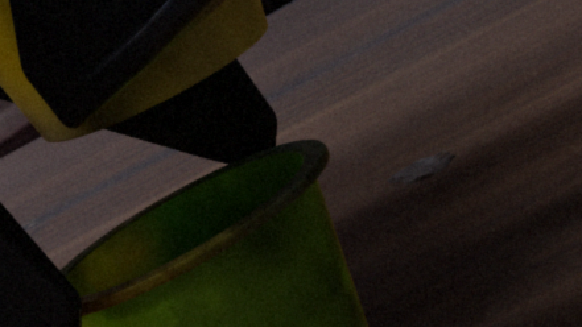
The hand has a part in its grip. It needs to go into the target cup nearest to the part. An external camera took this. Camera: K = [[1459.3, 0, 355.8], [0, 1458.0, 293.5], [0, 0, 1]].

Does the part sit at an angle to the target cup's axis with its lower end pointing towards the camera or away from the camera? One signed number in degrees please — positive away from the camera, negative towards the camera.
2.6

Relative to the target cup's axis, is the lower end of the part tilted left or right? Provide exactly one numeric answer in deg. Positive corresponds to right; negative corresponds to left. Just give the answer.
-1.5

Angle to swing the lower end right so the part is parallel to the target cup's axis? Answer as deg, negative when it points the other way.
1.5

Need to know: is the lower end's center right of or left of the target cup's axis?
right

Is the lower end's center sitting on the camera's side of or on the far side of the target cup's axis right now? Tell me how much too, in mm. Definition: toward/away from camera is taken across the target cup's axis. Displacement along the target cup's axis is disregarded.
far side, 3 mm

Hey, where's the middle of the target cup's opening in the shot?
(180, 220)

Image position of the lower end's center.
(156, 81)

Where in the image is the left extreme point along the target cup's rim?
(59, 289)

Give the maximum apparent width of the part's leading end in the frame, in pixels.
253 px

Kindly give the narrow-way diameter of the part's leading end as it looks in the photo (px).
40 px

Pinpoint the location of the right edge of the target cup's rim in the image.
(300, 153)

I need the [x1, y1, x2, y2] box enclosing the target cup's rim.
[60, 151, 301, 295]

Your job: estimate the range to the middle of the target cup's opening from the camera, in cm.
25.3 cm

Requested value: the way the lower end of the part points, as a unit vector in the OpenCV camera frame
[0.43, 0.84, 0.34]

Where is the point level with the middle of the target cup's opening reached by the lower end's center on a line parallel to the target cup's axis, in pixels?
(220, 194)
